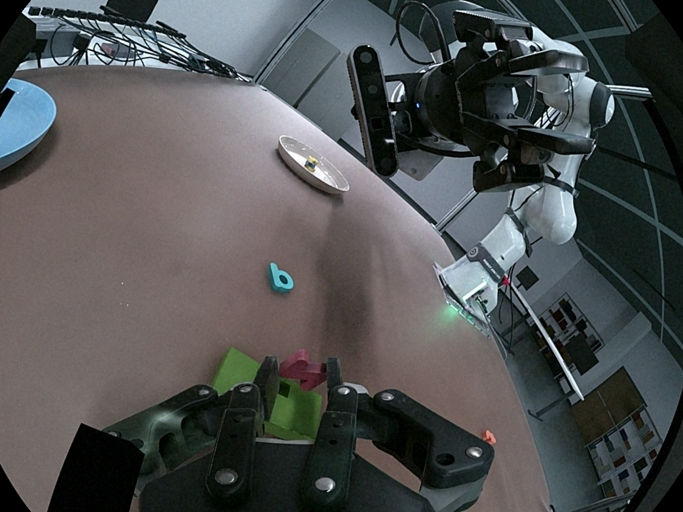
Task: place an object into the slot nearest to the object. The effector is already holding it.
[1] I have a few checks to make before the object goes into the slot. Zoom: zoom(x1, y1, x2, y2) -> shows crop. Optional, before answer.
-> zoom(220, 340, 330, 450)
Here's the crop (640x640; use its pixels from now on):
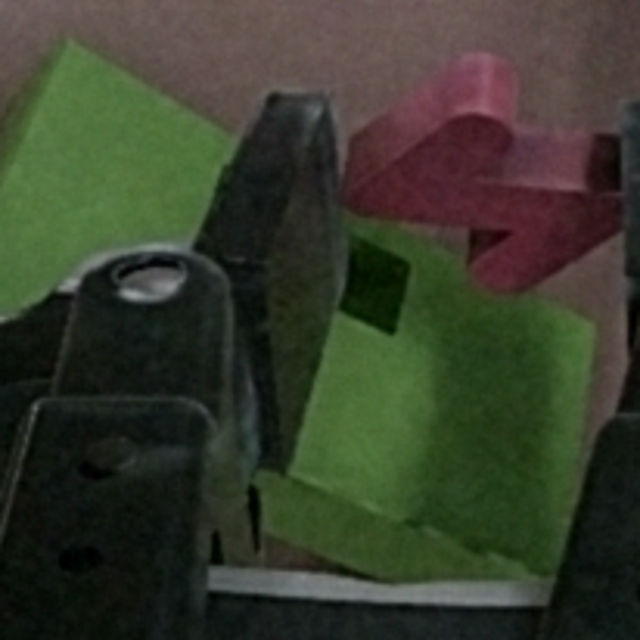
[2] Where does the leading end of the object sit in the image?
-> (422, 227)
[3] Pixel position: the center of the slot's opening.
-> (308, 251)
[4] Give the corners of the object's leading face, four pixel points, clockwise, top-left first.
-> (341, 149), (505, 243), (502, 302), (332, 208)
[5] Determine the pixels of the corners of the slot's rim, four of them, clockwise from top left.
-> (223, 162), (411, 263), (394, 337), (198, 237)
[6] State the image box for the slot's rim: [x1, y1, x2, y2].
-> [198, 162, 411, 337]
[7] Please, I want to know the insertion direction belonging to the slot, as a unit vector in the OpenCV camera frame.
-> [-0.63, 0.65, 0.42]
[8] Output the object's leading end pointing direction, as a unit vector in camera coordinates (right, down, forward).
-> [-0.71, 0.65, 0.27]
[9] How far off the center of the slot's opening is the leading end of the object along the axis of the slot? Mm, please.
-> 24.8 mm
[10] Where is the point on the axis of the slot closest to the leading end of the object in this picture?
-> (417, 169)
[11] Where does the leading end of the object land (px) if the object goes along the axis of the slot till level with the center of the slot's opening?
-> (311, 305)
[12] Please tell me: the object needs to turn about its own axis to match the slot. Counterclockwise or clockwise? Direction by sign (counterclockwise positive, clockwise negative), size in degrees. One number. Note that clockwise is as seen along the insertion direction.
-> -3
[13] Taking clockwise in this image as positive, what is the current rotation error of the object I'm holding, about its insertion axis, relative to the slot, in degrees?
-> -3°
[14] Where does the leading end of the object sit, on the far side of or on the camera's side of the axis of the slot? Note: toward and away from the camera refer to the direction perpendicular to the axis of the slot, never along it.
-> Camera's side
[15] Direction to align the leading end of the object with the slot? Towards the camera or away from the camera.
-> Away
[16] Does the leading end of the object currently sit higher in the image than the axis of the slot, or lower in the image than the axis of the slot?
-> Lower
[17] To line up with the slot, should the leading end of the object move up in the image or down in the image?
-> Up
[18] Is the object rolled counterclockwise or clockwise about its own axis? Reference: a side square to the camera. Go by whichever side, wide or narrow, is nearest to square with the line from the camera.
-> Counterclockwise
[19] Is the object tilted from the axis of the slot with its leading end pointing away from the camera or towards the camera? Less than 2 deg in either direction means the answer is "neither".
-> Towards
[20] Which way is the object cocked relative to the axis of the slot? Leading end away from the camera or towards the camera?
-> Towards
